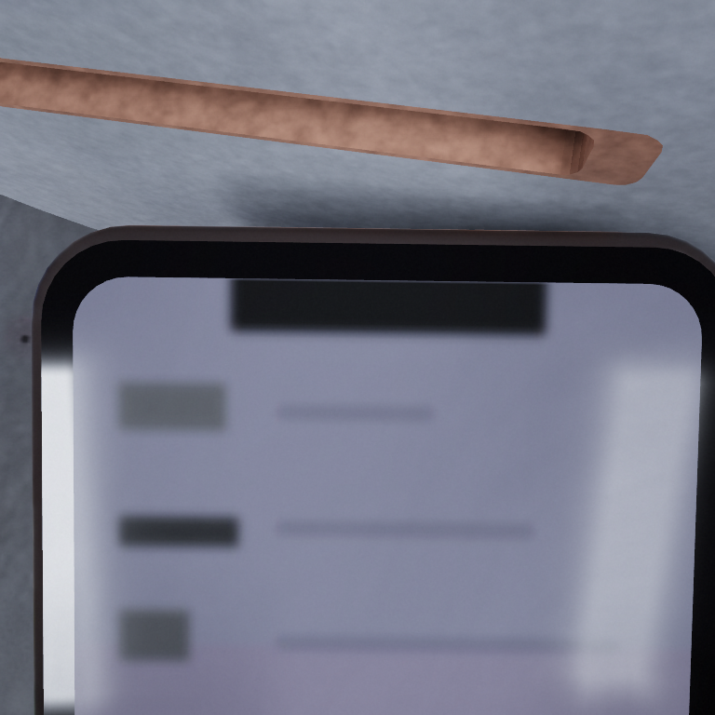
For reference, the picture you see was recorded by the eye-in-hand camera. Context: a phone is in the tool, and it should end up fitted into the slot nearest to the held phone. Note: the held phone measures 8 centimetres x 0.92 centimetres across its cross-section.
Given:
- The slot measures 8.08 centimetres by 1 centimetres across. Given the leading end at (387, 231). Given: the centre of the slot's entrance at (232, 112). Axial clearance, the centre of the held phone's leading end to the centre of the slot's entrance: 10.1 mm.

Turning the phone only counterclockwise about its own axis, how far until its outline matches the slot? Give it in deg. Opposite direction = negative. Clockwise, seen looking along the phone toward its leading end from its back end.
+7.0

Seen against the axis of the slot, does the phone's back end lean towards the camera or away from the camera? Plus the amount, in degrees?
Away, 9.9 degrees

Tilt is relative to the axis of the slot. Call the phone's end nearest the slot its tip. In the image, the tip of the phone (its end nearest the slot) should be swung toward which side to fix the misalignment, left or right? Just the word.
right

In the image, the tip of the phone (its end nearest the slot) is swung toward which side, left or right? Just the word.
left
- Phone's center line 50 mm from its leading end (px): (381, 653)
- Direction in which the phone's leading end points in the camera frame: [0.01, -1.00, -0.04]
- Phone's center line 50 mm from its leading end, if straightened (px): (303, 682)
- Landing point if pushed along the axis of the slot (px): (402, 151)
